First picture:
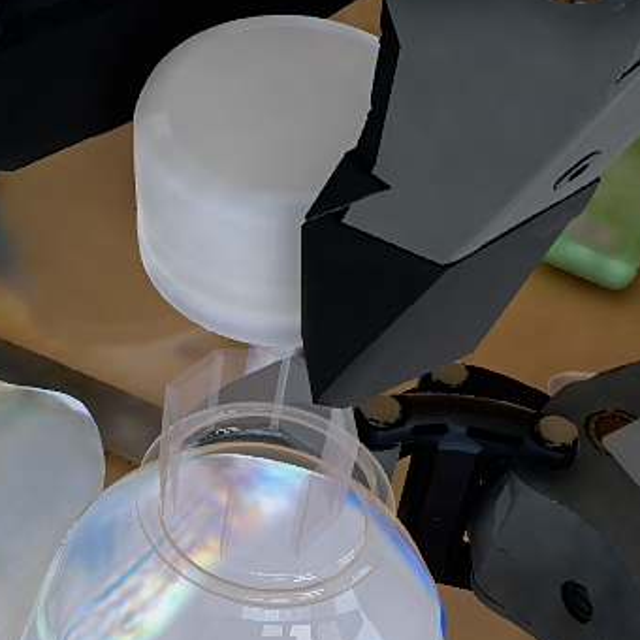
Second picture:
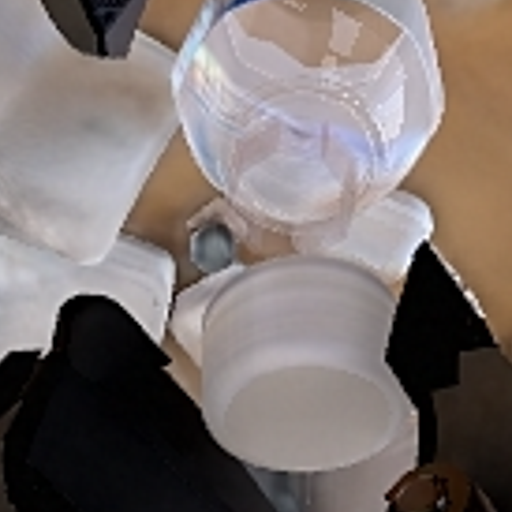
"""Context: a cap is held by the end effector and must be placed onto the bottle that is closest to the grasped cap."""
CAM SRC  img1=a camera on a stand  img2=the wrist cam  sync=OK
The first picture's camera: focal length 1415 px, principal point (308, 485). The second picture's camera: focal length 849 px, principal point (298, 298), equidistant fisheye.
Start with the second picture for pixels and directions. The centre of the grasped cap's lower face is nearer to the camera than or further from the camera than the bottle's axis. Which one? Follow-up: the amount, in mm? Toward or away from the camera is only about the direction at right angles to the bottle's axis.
Further, 2.1 mm
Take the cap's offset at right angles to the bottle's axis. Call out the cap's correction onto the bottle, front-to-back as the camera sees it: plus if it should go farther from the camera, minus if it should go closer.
-2.1 mm
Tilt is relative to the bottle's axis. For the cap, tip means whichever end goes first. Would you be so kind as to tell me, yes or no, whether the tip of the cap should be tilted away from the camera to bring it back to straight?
Yes
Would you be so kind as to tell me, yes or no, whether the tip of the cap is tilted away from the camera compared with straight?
No
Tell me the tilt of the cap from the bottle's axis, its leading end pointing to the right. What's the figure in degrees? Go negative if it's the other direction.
-6
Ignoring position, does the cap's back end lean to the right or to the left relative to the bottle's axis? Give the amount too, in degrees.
Right, 6°
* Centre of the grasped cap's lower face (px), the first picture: (284, 237)
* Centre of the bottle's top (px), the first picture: (261, 414)
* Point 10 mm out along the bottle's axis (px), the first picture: (272, 354)
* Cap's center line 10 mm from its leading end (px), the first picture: (286, 165)
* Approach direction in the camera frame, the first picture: [-0.14, 0.66, 0.74]
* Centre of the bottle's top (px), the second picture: (288, 206)
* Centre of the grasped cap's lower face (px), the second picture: (301, 326)
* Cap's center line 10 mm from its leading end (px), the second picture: (305, 378)
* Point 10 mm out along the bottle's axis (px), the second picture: (285, 237)
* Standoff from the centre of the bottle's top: 30.5 mm
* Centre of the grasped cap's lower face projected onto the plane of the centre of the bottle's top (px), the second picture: (309, 218)
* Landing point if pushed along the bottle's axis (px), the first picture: (250, 438)
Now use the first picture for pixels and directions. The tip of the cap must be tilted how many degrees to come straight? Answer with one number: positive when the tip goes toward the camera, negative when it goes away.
+8°
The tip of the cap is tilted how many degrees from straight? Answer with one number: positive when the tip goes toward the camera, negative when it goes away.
-8°
